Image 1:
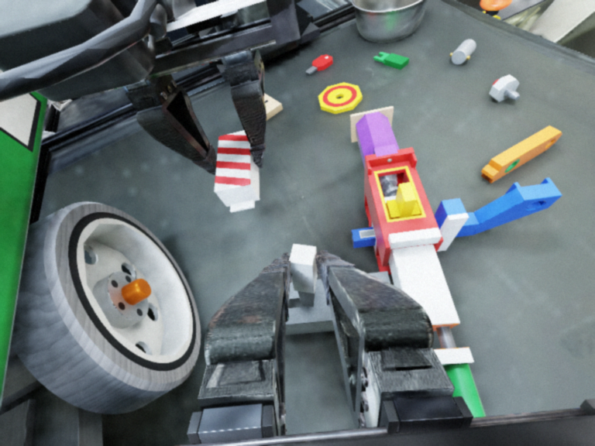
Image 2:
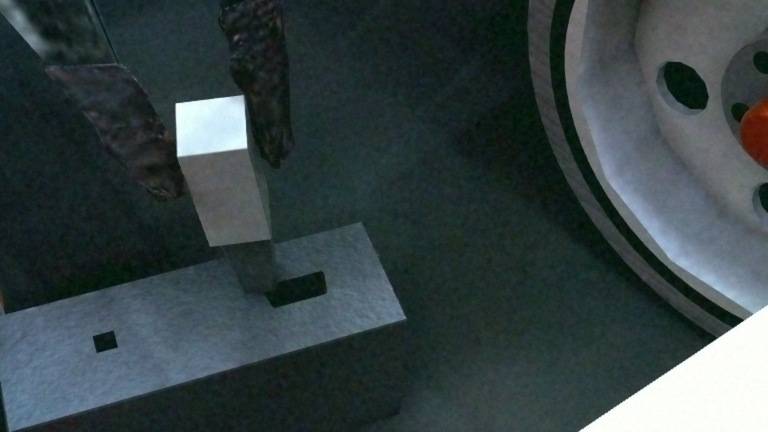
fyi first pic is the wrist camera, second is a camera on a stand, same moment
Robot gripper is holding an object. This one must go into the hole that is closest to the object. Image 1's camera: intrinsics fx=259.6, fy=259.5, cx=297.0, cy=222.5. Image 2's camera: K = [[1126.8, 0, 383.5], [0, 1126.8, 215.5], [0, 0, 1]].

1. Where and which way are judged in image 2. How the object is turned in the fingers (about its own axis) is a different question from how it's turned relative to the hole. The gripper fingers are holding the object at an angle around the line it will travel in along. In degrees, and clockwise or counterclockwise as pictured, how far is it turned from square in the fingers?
15 degrees, clockwise

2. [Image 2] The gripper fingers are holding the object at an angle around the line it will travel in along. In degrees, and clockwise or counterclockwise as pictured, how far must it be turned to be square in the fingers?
15 degrees, counterclockwise

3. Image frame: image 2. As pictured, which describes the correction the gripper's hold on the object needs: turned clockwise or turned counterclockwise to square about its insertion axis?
It needs to be turned counterclockwise.

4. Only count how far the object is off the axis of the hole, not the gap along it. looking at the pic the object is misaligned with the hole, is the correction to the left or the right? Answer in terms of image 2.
to the right

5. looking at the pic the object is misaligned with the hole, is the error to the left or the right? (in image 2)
to the left

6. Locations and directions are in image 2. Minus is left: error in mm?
-8.2 mm

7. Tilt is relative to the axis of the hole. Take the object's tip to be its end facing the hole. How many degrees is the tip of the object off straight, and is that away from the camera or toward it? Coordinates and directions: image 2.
10°, away from the camera

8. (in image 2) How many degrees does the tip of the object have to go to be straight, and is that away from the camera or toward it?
10°, toward the camera

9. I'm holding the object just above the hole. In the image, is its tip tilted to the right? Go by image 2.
Yes

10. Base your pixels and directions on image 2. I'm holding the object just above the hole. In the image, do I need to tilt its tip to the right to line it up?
No

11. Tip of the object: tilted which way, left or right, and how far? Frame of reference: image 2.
5° to the right

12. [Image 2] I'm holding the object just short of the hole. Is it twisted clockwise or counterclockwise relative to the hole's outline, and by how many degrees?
Clockwise, 13 degrees.

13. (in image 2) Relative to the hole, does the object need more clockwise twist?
No.
